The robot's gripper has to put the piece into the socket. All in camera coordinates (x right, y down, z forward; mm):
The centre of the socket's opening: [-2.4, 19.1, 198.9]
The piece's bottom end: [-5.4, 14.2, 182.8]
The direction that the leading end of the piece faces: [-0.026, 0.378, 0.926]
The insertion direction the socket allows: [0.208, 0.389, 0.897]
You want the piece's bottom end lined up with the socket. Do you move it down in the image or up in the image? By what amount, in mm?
up, 1.9 mm
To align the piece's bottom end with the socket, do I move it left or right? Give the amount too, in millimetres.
left, 0.5 mm
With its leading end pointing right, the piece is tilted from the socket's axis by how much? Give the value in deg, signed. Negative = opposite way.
-13.5
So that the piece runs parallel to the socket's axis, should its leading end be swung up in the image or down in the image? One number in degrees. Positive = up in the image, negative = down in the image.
-1.3
